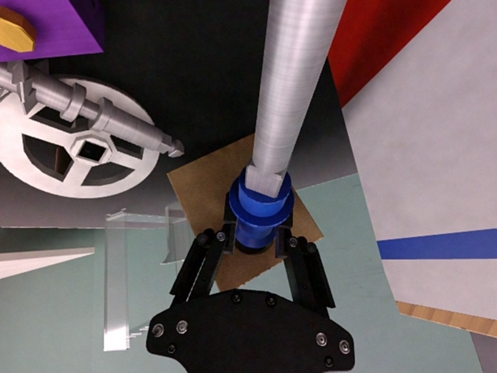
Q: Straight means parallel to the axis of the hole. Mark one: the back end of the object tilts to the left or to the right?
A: right
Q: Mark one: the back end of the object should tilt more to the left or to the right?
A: left
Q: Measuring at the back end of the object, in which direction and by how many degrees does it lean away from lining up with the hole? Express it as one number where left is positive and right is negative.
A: -2°
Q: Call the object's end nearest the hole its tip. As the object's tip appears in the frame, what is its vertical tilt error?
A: Tip tilted down
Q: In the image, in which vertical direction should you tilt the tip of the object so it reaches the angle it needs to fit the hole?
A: Up
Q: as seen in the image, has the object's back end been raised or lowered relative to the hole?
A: it's been raised.
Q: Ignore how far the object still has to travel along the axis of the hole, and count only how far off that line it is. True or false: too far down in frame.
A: False
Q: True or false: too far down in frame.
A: False
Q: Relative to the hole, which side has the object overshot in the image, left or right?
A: Right
